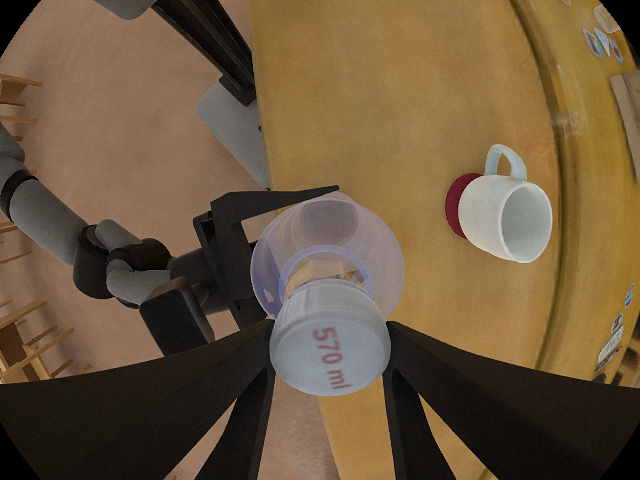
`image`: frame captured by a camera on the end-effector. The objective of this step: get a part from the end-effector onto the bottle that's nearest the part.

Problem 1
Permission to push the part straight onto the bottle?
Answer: No. Swing the part's tail end 5 degrees nearer to the camera, pivoting on its leading end. Shift the part 2.1 mm to the left and 2.8 mm nearer to the camera. Then push it straight on.

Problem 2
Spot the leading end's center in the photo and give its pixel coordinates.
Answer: (329, 322)

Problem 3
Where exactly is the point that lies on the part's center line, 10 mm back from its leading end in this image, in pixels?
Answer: (330, 341)

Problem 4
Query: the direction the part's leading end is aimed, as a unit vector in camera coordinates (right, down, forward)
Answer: [0.02, -0.29, 0.96]

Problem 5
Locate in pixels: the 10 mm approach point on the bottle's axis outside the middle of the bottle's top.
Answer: (322, 327)

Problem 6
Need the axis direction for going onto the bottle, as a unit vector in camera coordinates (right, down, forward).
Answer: [0.04, -0.20, 0.98]

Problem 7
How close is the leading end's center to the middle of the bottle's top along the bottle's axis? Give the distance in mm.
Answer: 1.9 mm

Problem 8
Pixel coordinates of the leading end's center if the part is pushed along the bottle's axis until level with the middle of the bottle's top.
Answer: (329, 319)
